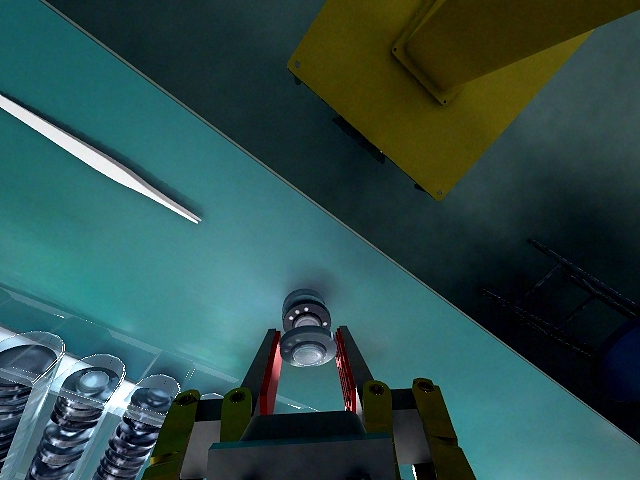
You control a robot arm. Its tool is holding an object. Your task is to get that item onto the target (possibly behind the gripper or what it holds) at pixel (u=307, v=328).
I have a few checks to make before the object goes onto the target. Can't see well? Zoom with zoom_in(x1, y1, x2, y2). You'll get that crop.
zoom_in(250, 280, 370, 400)
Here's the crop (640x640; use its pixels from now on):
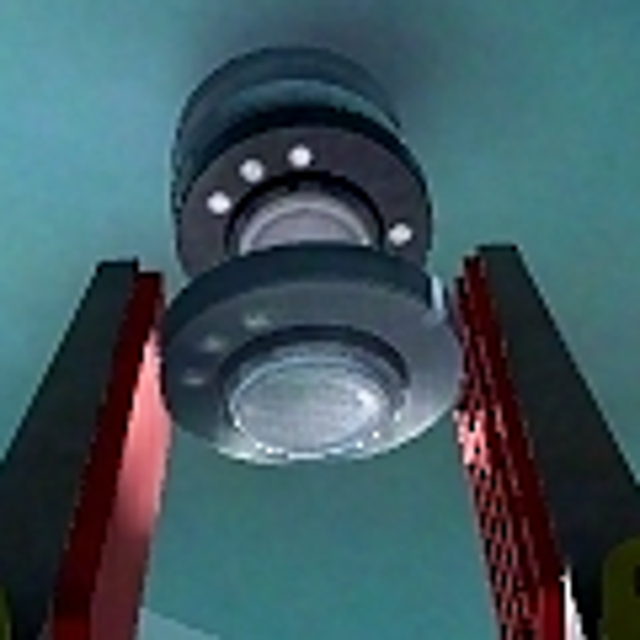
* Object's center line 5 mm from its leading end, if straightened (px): x=311, y=369
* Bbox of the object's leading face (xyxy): [156, 238, 462, 426]

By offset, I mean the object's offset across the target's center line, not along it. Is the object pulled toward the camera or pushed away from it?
pulled

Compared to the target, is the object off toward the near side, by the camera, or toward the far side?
Toward the near side, 7 mm.
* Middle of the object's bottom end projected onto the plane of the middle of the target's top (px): x=306, y=215
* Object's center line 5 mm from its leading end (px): x=311, y=376
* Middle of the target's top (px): x=306, y=257
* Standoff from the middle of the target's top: 23 mm
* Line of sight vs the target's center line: 38°

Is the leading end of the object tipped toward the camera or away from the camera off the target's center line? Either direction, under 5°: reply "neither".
Toward
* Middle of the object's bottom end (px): x=310, y=338
